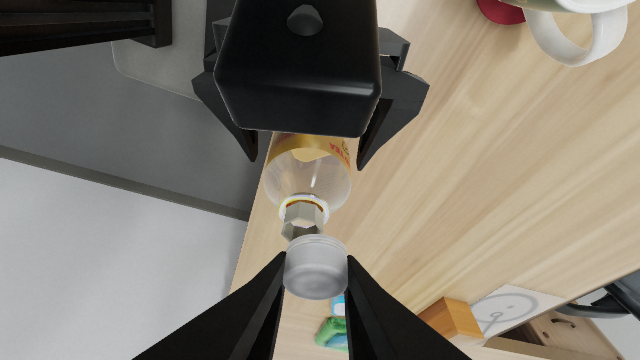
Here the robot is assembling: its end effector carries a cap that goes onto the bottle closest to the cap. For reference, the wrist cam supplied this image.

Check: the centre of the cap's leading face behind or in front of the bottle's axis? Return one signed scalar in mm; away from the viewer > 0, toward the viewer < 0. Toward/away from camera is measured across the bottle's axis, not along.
-4.8
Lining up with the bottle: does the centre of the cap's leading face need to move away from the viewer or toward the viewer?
away
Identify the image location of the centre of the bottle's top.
x=301, y=232
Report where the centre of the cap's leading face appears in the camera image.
x=316, y=253
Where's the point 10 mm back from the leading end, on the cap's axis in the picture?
x=315, y=273
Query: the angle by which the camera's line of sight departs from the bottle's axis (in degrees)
50
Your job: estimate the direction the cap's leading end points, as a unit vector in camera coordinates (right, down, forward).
[0.03, -0.60, 0.80]
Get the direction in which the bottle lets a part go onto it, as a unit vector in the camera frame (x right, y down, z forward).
[0.02, -0.59, 0.80]
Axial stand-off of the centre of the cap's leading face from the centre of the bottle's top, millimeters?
16.8 mm
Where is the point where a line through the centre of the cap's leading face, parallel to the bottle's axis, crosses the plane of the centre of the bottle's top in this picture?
x=317, y=227
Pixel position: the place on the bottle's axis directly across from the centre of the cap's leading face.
x=299, y=258
